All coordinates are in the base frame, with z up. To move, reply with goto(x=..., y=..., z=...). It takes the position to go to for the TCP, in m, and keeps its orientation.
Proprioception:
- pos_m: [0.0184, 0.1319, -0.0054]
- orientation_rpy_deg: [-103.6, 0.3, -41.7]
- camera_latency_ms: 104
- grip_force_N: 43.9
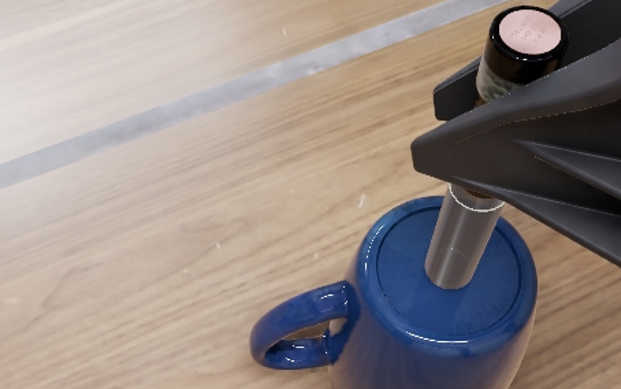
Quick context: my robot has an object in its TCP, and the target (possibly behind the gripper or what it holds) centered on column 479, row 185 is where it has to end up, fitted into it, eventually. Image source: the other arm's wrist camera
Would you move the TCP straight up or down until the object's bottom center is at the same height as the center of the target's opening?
goto(x=0.0184, y=0.1319, z=-0.0128)

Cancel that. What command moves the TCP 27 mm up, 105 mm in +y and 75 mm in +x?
goto(x=0.0934, y=0.2369, z=0.0216)
